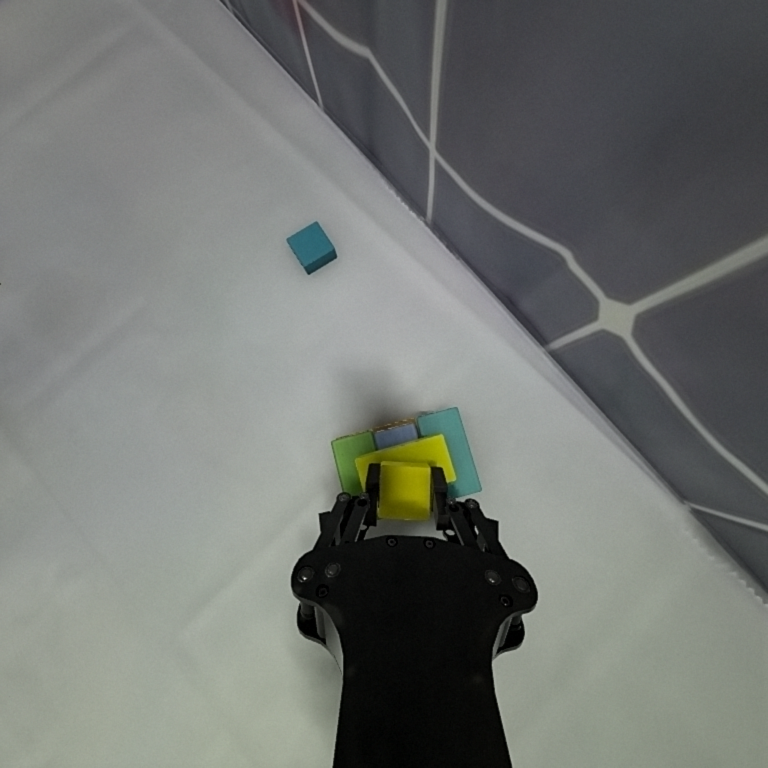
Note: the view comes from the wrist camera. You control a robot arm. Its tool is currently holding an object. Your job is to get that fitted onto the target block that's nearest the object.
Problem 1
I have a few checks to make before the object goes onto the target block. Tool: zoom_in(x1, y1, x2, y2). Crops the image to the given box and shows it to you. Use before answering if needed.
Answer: zoom_in(310, 400, 500, 590)
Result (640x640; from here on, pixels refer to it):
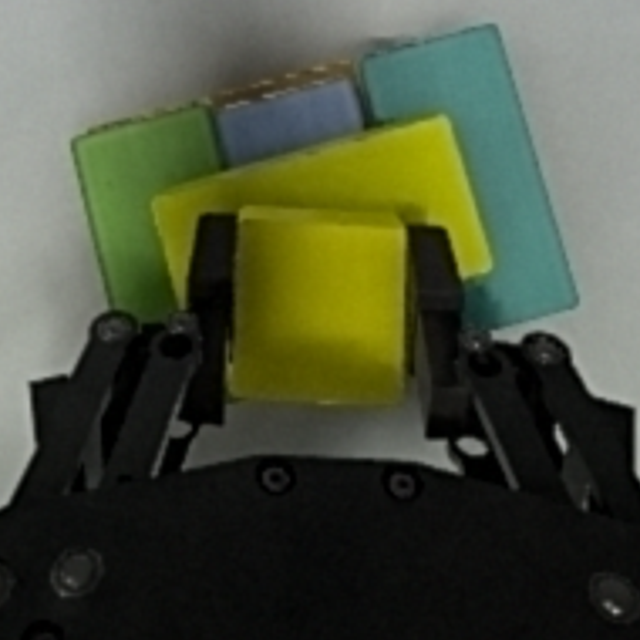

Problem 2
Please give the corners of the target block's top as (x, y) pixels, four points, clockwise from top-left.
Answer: (149, 198), (448, 112), (496, 270), (191, 359)

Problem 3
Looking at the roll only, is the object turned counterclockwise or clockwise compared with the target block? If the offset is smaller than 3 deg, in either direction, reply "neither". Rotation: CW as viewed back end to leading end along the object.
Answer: Clockwise

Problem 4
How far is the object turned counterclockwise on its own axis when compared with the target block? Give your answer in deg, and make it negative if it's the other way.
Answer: -19

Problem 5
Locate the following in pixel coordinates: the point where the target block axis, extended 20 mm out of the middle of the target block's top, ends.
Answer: (327, 253)

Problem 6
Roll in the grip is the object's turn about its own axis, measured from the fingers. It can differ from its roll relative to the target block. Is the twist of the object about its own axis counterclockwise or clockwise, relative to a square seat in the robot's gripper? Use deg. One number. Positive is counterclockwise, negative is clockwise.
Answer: -1

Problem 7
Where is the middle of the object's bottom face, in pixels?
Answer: (315, 291)

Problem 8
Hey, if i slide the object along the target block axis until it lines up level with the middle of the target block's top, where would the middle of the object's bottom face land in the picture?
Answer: (314, 288)

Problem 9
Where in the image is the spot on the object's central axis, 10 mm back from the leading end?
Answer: (318, 306)

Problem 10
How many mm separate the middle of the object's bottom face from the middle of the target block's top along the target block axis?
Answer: Can't tell exactly from nearly end-on: roughly 0 to 18 mm. A side view would help.

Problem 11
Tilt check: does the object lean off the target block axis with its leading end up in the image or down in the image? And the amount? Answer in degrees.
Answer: 2 deg up

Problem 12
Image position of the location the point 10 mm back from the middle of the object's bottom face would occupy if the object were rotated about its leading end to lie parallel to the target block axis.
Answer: (318, 303)

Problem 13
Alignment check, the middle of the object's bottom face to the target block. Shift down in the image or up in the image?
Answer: Up

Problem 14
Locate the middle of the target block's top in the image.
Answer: (321, 234)

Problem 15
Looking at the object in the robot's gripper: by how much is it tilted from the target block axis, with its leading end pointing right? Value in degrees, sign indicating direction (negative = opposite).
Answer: 0

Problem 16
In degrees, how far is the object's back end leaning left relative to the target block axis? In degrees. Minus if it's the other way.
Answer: 0

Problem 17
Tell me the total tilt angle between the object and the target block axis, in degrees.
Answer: 2
